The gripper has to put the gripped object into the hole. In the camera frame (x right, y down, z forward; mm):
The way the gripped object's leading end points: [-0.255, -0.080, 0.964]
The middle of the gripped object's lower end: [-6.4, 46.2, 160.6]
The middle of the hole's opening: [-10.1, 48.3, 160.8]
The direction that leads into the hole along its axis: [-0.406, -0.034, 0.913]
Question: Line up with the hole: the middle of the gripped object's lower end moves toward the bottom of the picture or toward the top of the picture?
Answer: down
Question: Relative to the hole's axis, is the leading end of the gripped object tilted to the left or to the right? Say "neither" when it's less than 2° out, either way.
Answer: right
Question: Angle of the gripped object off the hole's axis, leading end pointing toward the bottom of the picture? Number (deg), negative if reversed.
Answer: -3
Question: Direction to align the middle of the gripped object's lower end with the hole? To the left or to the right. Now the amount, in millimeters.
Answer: 3.3 mm left
